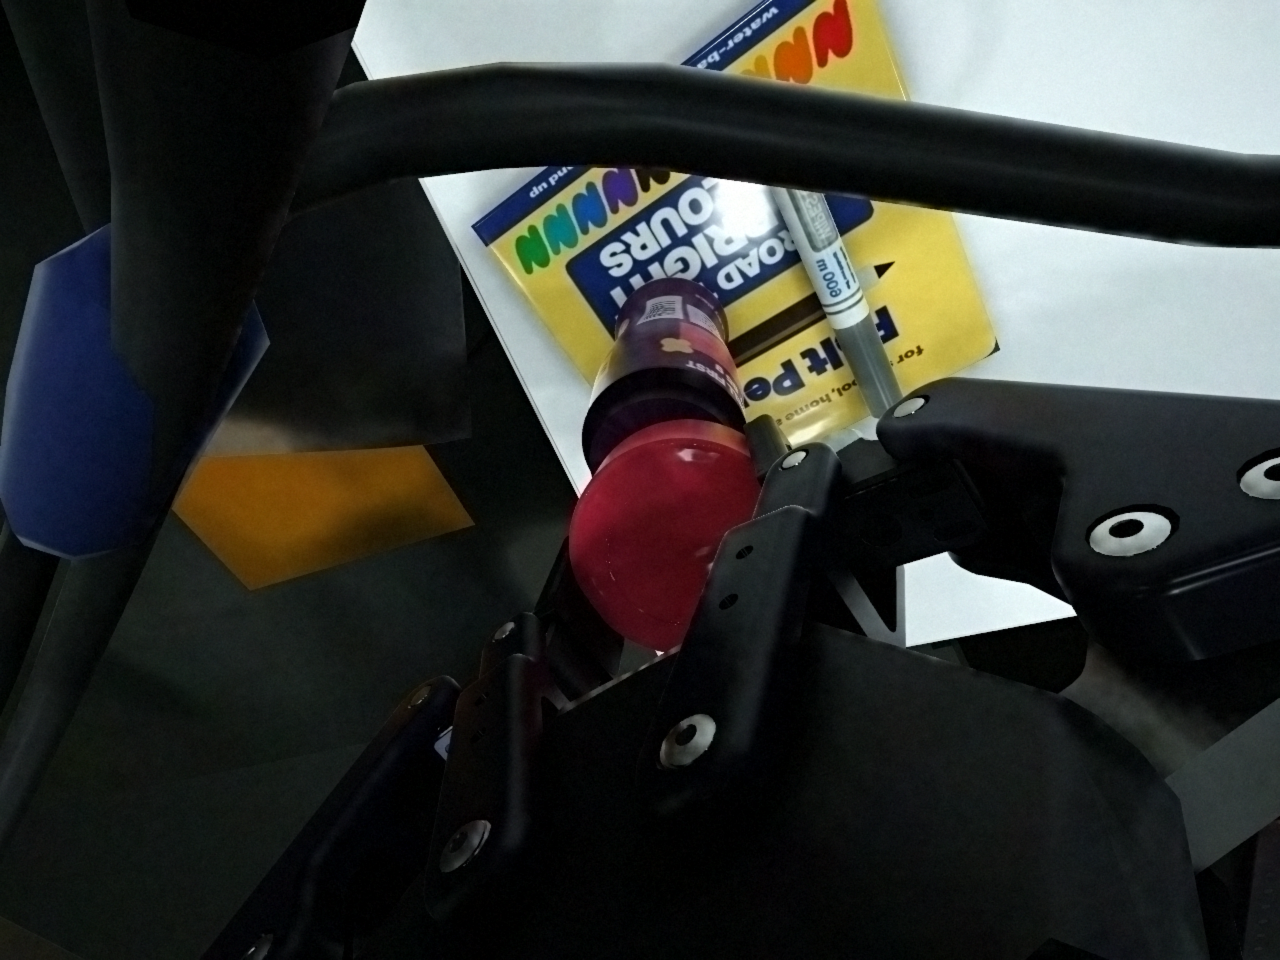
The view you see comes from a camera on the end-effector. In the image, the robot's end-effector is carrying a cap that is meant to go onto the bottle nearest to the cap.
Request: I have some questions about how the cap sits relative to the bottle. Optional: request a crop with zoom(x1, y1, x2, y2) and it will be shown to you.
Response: zoom(460, 340, 890, 770)
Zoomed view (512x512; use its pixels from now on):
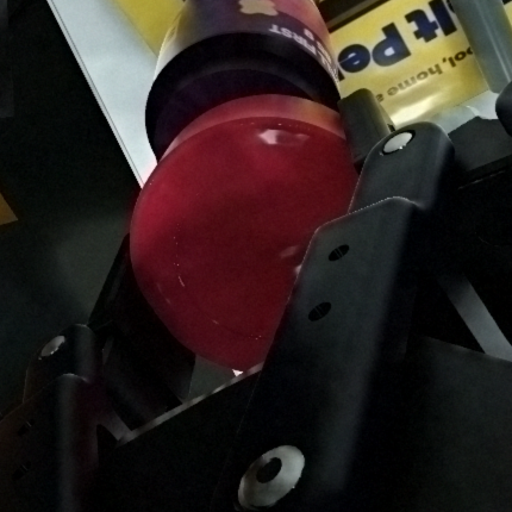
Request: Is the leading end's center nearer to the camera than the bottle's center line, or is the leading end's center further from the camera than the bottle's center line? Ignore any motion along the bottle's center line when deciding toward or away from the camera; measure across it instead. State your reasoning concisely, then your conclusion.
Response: Leading end at [271, 215], bottle at [242, 149]
Gap along the axis ≈ 29.3 mm
Pushed straight on, it lands at [271, 139]
Its miss has a component of 10.8 px nearer to the camera
Scale that way ≈ 3.62 px/mm
Offset = 10.8 / 3.62 = 3.0 mm
So: nearer
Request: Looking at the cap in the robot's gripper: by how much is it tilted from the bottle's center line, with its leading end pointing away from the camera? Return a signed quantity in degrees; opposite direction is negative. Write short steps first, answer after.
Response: If it were straight, the cap would be seen about 37° from end-on
It's seen about 20° from end-on
Its rear end leans 37 - 20 = 17° nearer to the camera, so its leading end points further from the camera
So: 17
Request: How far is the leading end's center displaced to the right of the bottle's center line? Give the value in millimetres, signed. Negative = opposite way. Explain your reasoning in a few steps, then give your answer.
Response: Leading end at [271, 215], bottle at [242, 149]
Gap along the axis ≈ 29.3 mm
Pushed straight on, it lands at [271, 139]
Its miss has a component of 29.2 px to the right
Scale that way ≈ 4.26 px/mm
Offset = 29.2 / 4.26 = 6.9 mm
So: 6.9
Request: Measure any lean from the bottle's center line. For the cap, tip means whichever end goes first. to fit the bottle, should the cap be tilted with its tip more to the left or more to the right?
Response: left
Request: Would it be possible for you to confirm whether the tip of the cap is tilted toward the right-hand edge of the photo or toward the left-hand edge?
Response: It is tilted toward the right-hand edge.
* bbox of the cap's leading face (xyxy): [151, 94, 397, 326]
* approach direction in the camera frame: [0.07, -0.55, 0.83]
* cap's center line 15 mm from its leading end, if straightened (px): [271, 264]
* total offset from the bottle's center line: 7.5 mm
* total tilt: 17°
